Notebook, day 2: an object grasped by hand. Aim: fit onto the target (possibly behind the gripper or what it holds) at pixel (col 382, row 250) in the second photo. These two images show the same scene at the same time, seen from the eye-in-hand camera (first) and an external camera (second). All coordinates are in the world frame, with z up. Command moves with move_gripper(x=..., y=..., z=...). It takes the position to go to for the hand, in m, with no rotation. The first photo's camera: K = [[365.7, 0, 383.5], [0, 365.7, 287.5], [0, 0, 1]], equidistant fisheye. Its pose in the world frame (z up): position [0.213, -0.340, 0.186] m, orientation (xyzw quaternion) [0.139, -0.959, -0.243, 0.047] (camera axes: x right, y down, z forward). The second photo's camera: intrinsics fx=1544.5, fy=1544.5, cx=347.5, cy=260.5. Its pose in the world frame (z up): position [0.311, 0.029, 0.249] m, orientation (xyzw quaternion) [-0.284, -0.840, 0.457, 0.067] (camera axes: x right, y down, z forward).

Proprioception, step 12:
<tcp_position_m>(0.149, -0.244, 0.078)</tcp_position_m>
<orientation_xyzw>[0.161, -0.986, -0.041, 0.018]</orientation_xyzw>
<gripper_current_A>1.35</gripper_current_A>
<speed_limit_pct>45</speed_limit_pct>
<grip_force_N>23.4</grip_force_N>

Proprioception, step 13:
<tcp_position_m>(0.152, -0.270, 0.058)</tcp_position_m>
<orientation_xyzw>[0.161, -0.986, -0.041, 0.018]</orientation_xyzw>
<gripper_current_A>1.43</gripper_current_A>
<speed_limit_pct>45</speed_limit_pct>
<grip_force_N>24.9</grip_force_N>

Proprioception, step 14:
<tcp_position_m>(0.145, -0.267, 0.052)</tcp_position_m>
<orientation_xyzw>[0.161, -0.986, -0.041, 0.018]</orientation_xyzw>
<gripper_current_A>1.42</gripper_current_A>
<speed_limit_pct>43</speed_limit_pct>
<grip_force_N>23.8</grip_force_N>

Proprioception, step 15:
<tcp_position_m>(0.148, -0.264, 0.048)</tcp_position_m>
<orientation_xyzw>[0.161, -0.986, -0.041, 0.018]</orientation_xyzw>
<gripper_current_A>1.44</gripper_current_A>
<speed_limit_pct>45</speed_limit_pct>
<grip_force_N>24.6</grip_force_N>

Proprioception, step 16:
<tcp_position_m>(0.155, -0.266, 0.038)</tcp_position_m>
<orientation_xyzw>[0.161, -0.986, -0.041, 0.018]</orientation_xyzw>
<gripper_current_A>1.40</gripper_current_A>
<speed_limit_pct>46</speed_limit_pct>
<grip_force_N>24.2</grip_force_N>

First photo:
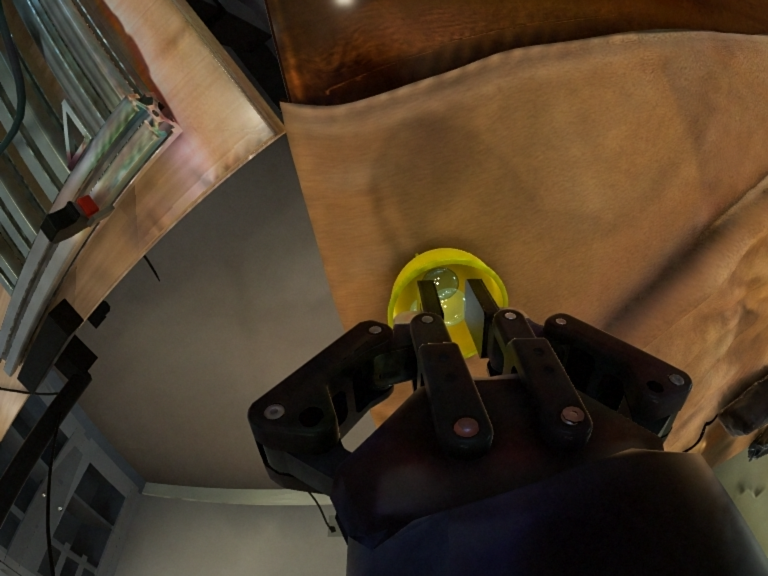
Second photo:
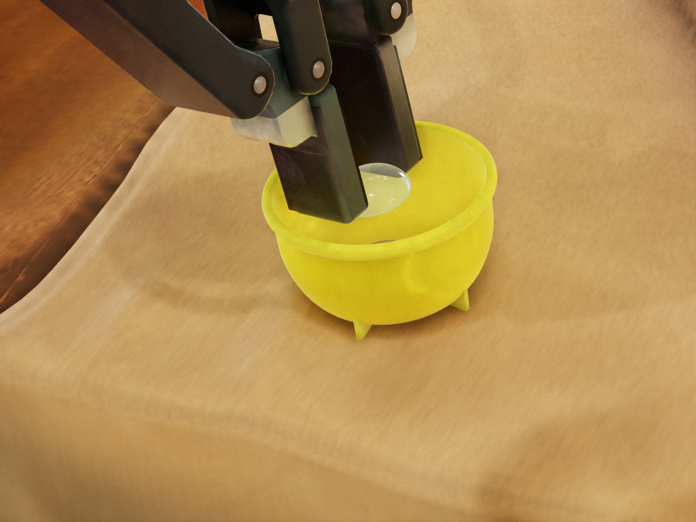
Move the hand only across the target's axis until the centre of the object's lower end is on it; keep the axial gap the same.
move_gripper(x=0.155, y=-0.266, z=0.038)
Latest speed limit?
46%
